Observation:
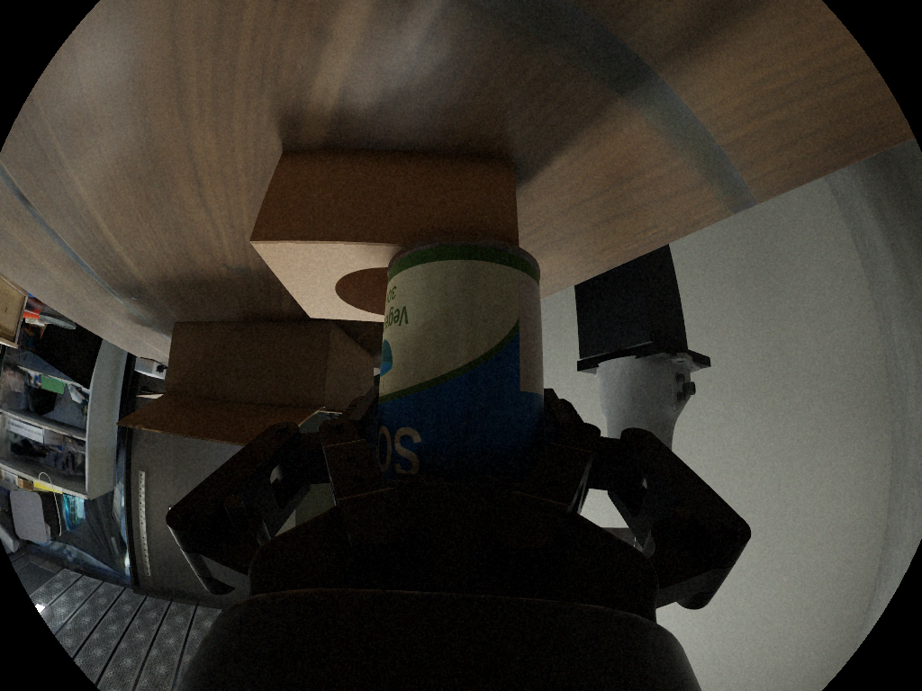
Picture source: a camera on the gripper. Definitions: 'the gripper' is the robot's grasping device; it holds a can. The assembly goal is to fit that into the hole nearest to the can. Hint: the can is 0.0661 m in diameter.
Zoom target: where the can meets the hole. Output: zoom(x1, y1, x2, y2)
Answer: zoom(290, 130, 780, 620)
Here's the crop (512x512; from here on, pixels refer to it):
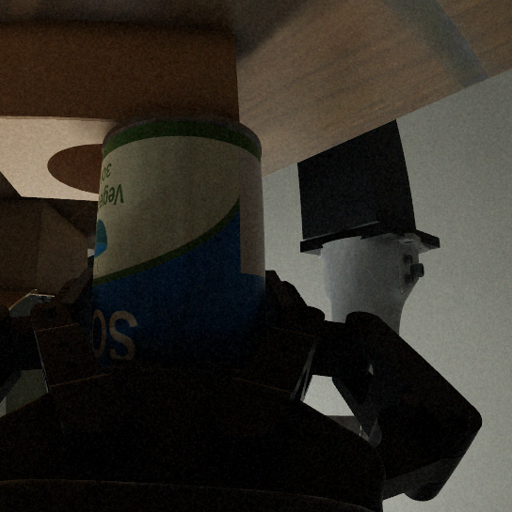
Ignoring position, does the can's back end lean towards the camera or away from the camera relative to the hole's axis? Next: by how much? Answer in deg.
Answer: Away, 1°
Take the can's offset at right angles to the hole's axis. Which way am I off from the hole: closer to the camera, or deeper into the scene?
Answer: Closer to the camera.
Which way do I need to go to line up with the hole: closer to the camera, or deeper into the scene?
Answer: Deeper into the scene.
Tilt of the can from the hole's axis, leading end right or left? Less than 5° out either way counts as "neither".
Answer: neither
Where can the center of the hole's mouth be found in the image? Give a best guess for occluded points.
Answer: x=113, y=174
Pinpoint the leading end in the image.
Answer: x=181, y=151
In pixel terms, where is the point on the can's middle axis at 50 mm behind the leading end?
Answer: x=179, y=271
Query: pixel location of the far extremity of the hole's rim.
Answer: x=116, y=196
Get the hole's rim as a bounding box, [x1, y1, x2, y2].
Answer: [47, 144, 180, 196]
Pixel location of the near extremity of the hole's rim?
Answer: x=109, y=144
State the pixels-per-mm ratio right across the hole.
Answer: 2.0
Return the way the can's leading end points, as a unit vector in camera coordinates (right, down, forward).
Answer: [0.02, -0.97, 0.24]
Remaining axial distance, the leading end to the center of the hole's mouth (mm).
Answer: 1 mm
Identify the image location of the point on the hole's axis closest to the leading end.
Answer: x=113, y=175
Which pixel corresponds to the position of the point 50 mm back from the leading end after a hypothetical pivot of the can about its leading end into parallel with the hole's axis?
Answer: x=178, y=271
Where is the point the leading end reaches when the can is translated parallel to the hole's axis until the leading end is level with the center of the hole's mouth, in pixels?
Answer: x=181, y=149
